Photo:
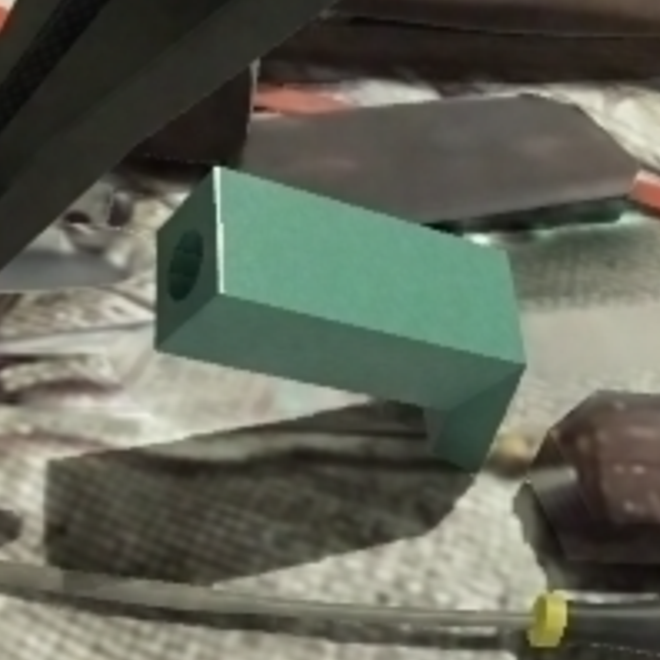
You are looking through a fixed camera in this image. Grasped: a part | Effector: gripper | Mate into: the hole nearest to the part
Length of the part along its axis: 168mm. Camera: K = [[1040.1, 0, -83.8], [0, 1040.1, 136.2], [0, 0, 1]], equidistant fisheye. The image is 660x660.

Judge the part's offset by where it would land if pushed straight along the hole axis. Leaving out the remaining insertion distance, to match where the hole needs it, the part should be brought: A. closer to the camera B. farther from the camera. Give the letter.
A

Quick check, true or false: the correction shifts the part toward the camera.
True

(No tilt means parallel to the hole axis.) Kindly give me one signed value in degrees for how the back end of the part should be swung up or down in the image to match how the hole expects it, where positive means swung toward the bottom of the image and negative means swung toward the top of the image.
-13.1°

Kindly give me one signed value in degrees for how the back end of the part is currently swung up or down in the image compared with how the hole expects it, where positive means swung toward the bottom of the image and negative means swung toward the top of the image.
+13.1°

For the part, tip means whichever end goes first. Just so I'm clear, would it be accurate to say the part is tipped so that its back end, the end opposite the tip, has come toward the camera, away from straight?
Yes

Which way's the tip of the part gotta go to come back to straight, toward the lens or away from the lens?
Toward
